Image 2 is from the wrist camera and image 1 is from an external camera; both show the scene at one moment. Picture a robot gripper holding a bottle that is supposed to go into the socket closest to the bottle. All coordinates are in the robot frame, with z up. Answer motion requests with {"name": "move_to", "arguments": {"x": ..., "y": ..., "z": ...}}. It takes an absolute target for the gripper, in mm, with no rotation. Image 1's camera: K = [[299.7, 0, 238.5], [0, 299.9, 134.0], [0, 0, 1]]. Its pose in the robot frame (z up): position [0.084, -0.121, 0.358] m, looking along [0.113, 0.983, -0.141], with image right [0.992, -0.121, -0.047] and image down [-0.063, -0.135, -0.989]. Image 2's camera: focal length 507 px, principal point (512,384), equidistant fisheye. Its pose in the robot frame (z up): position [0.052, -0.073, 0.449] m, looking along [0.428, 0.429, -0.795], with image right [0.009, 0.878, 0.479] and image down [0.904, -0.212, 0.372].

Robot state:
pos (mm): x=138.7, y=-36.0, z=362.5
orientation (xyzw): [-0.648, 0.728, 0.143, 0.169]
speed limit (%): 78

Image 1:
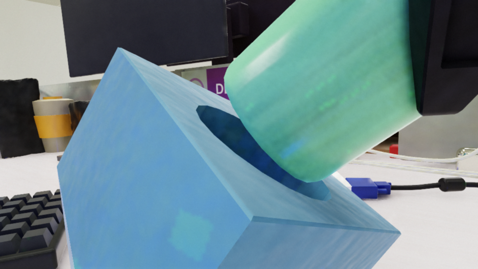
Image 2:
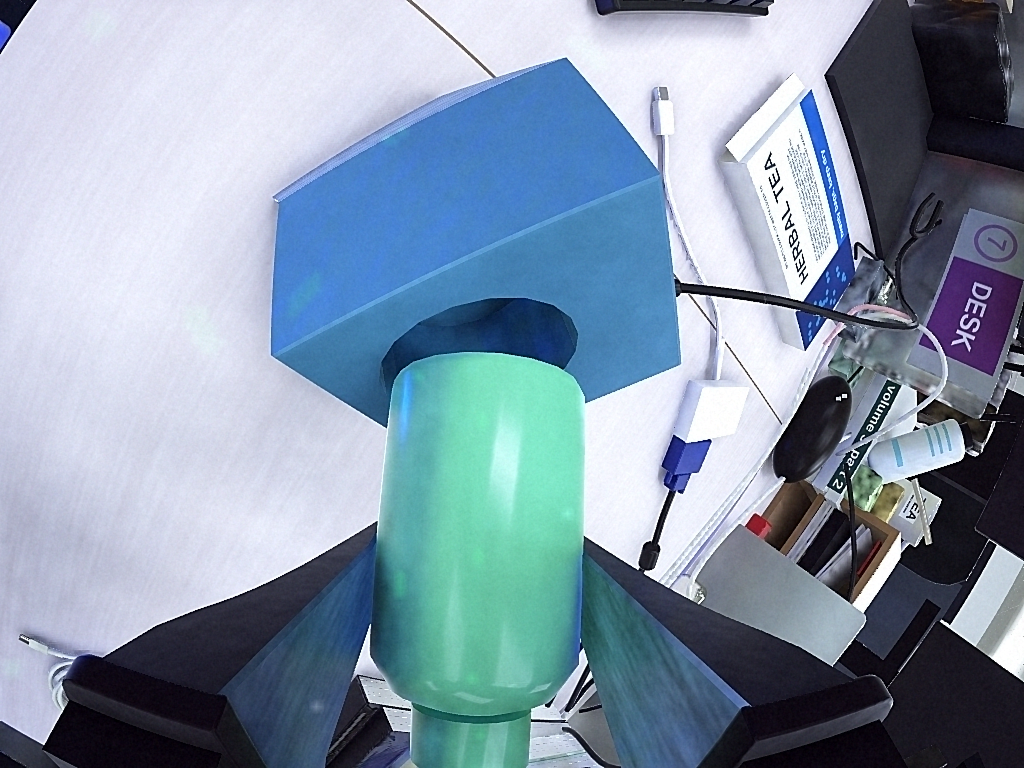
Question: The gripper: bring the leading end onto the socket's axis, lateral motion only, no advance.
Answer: {"name": "move_to", "arguments": {"x": 140.9, "y": -35.4, "z": 361.1}}
